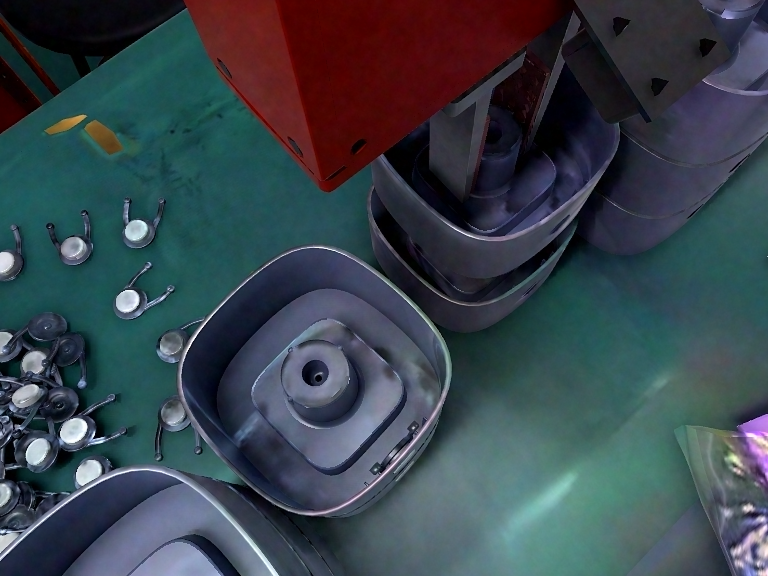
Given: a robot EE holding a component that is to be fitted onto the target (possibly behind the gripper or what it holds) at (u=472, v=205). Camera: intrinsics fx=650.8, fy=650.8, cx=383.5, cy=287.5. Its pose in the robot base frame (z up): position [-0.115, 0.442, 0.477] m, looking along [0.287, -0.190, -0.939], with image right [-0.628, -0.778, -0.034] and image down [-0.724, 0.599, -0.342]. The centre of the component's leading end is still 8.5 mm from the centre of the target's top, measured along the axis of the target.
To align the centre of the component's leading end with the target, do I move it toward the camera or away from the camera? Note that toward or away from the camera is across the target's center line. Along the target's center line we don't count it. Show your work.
Bottom at [478, 178], target at [472, 205]
Gap along the axis ≈ 8.5 mm
Pushed straight on, it lands at [476, 188]
Its miss has a component of 18.0 px away from the camera
Scale that way ≈ 2.03 px/mm
Offset = 18.0 / 2.03 = 8.9 mm
Final answer: Toward

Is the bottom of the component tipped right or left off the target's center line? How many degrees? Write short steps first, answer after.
Bottom at [478, 178]
30 mm back along its center line: [487, 142]
If it were straight, that would be at [486, 139]
The difference has a component of 1.3 px right
At about 2.61 px/mm, that's 1.3 / 2.61 = 0.5 mm
Its top leans asin(0.5 / 30) = 1° that way, so its bottom points left
Final answer: 1° left

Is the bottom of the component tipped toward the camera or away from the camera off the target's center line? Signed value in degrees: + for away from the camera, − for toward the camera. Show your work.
If it were straight, the component would be seen about 30° from end-on
It's seen about 28° from end-on
Its top leans 30 - 28 = 2° toward the camera, so its bottom points away from the camera
Final answer: 2

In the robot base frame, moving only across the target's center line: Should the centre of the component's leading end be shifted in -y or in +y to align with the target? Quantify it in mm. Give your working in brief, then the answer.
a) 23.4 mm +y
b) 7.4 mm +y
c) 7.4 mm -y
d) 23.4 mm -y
Move right ≈ -0.6 mm, along [-0.79, -0.62, 0.00]
Move away from the camera ≈ -8.9 mm, along [0.62, -0.79, 0.00]
y: -0.6 × -0.62 + -8.9 × -0.79 = 7.4 mm
Final answer: b

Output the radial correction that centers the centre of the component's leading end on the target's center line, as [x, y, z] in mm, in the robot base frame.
[-5.0, 7.3, 0.0]

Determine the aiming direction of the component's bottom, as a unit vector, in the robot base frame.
[0.03, -0.01, -1.00]

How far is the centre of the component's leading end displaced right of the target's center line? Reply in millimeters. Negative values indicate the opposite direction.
0.6

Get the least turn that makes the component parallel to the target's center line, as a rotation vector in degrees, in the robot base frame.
[1, 2, 0]

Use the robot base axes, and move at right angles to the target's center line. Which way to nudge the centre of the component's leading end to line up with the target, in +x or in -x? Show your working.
Move right ≈ -0.6 mm, along [-0.79, -0.62, 0.00]
Move away from the camera ≈ -8.9 mm, along [0.62, -0.79, 0.00]
x: -0.6 × -0.79 + -8.9 × 0.62 = -5.0 mm
Final answer: -x
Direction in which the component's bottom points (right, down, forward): [0.03, 0.31, 0.95]
